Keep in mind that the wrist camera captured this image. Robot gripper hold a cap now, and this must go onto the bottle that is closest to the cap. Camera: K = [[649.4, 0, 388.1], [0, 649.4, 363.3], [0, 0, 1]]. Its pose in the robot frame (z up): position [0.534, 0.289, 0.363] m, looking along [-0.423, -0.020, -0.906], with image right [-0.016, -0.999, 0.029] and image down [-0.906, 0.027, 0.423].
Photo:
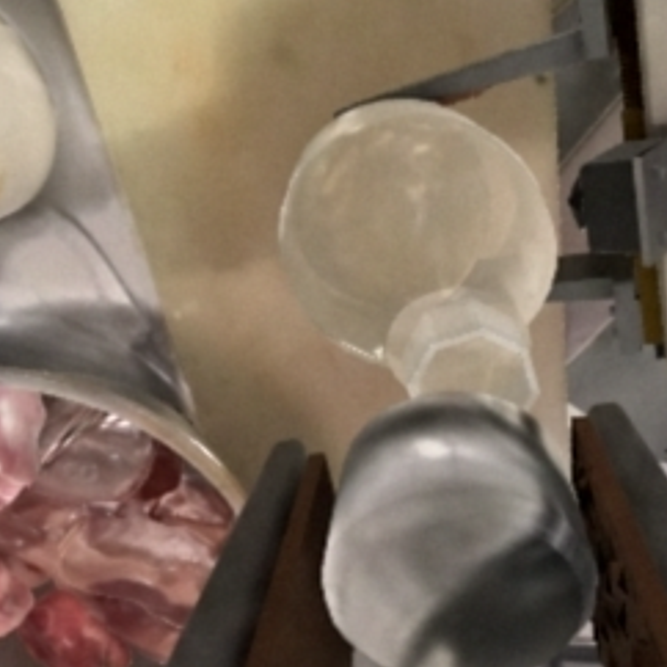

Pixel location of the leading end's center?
(452, 486)

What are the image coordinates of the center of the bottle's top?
(474, 390)

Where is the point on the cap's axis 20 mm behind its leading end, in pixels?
(459, 609)

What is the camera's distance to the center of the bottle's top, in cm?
12.1 cm

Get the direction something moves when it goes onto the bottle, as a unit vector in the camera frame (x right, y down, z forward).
[-0.03, -0.42, 0.91]

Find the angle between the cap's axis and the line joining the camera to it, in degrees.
40°

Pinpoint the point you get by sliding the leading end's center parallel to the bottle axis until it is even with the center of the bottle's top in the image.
(430, 372)

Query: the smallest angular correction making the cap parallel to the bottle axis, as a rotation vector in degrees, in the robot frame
[5, 4, 0]

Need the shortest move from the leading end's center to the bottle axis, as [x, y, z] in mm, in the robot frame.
[-4.1, -8.3, 0.0]

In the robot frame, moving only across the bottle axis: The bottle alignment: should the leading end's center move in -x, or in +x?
-x

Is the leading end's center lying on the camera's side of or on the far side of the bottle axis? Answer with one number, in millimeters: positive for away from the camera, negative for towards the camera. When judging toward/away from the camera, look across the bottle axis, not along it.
-6

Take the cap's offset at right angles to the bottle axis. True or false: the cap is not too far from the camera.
True

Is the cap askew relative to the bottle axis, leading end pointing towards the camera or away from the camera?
towards

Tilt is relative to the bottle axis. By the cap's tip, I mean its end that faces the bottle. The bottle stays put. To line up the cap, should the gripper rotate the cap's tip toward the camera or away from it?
Rotate the tip 3° away from the camera.

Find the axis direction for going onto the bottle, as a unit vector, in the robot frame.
[0.00, 0.00, -1.00]
